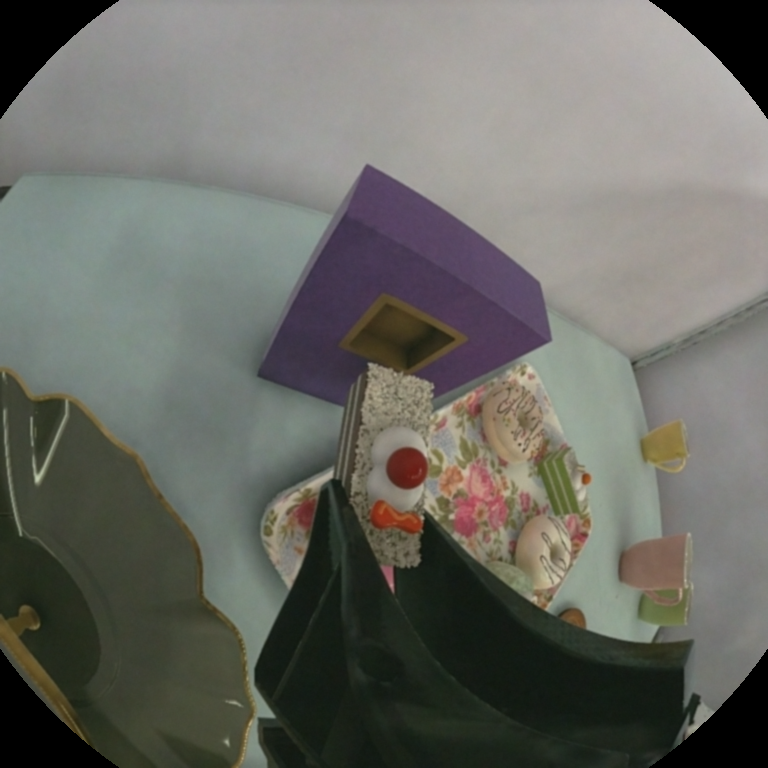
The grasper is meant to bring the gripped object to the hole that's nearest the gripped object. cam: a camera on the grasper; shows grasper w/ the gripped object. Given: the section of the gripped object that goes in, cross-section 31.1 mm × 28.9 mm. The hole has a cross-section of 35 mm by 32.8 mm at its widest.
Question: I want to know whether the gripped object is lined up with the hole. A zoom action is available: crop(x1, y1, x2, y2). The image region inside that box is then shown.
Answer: crop(270, 240, 640, 610)
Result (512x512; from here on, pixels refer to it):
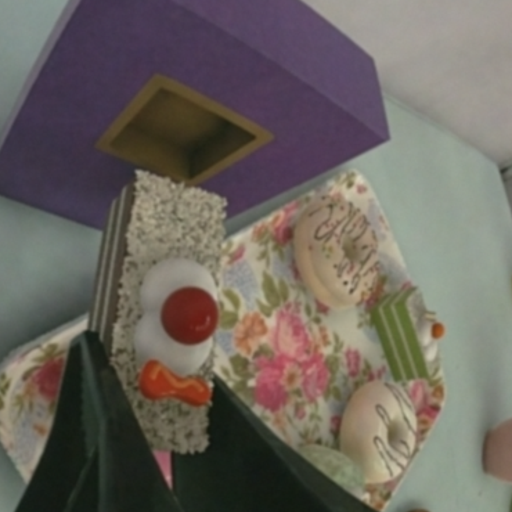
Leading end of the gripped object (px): [162, 201]
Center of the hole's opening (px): [178, 140]
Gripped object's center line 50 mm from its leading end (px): [144, 365]
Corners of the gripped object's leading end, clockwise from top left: [137, 165], [228, 194], [181, 229], [103, 207]
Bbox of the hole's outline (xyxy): [104, 86, 259, 180]
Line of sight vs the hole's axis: 55 degrees
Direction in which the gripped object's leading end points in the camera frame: [0.10, -0.88, 0.46]
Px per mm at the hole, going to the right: 3.4
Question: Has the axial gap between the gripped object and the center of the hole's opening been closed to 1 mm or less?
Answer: No
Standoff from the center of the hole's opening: 14.0 mm
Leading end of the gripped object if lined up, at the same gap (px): [173, 180]
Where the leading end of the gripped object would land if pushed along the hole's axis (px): [167, 163]
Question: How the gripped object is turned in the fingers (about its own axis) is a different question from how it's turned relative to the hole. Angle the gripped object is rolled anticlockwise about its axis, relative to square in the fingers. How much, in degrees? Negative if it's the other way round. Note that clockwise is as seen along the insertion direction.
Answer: 7
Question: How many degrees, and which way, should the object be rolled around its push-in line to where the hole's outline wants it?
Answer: 7° clockwise.
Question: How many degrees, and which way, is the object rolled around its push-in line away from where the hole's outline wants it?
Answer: 7° counterclockwise.
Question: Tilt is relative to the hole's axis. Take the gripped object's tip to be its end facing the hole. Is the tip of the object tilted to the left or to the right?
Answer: The tip is tilted to the left.
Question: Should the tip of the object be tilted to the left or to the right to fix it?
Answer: The tip should be tilted to the right.
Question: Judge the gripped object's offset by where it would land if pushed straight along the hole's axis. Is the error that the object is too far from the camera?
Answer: Yes
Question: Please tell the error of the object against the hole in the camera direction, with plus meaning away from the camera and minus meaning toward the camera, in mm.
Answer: +13.9 mm
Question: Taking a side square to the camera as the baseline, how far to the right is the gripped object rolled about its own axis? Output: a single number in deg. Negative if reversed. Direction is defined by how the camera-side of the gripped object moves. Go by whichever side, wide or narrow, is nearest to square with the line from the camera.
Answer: 21
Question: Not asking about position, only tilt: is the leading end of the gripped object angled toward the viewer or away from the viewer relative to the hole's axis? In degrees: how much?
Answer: Away, 1 degree
